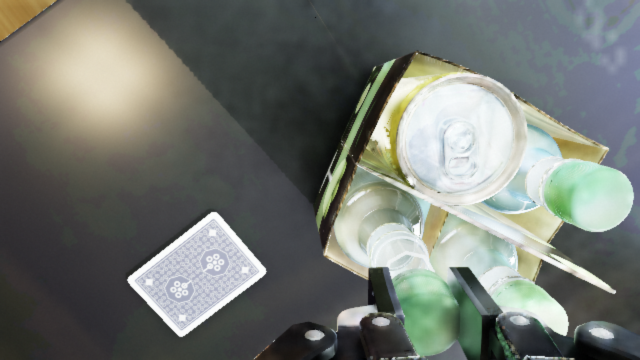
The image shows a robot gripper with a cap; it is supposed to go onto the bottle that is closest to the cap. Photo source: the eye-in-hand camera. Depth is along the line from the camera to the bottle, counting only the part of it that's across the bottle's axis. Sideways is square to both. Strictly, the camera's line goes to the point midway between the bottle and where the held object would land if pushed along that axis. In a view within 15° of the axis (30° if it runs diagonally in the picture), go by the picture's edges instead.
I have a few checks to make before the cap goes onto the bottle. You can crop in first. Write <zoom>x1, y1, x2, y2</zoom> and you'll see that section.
<zoom>350, 220, 490, 360</zoom>
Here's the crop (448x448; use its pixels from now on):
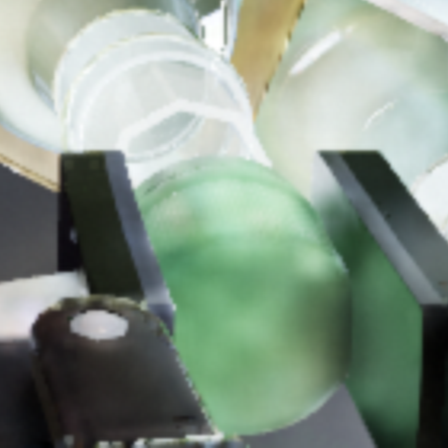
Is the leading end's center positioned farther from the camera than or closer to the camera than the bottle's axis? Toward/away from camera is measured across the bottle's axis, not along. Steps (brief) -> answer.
Leading end at (213, 250), bottle at (187, 179)
Gap along the axis ≈ 5.3 mm
Pushed straight on, it lands at (202, 231)
Its miss has a component of 52.8 px farther from the camera
Scale that way ≈ 7.58 px/mm
Offset = 52.8 / 7.58 = 7.0 mm
=> Farther
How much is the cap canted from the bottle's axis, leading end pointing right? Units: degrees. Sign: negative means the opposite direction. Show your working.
Leading end at (213, 250)
10 mm back along its center line: (229, 294)
If it were straight, that would be at (235, 291)
The difference has a component of 6.6 px left
At about 8.94 px/mm, that's 6.6 / 8.94 = 0.7 mm
Its tail end leans asin(0.7 / 10) = 4° that way, so its leading end points right
=> 4
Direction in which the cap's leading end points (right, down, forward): [0.03, -0.23, 0.97]
